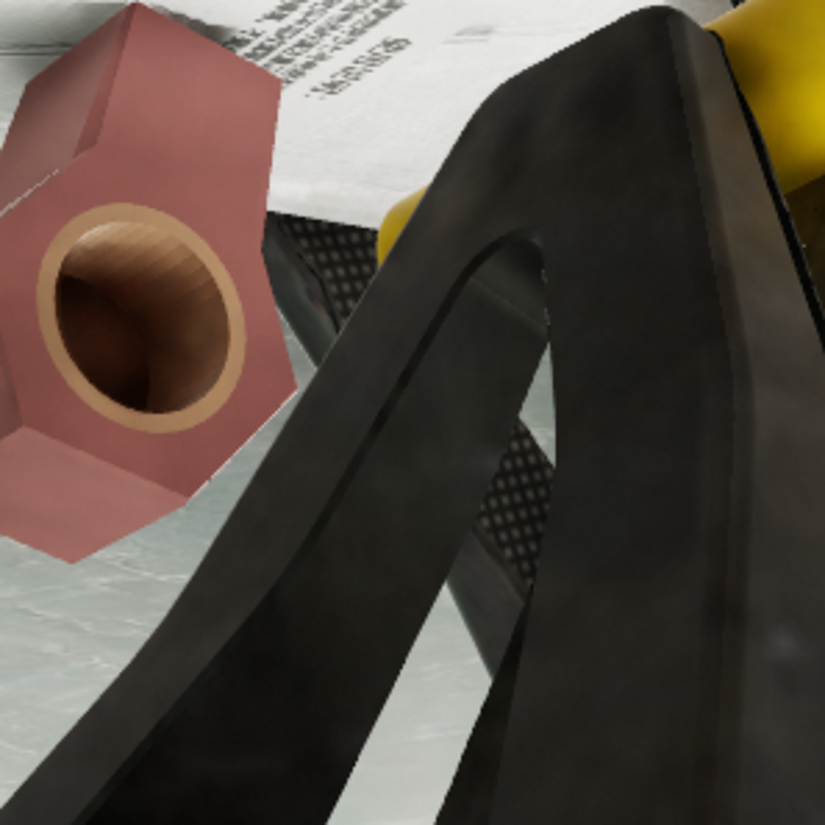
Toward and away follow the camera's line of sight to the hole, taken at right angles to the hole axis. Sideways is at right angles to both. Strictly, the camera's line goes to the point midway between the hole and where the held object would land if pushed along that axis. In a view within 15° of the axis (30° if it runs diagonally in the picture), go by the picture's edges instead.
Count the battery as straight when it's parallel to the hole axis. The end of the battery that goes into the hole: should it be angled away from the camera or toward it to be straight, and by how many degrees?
Away from the camera, 7°
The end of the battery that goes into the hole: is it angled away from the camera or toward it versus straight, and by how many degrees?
Toward the camera, 7°
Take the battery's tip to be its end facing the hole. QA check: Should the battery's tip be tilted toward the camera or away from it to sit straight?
The tip should be tilted 7° away from the camera.
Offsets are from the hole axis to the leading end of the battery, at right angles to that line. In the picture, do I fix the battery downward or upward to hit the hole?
Fix it upward in the picture.
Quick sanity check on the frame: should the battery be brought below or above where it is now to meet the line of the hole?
Above
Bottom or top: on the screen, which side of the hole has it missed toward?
bottom
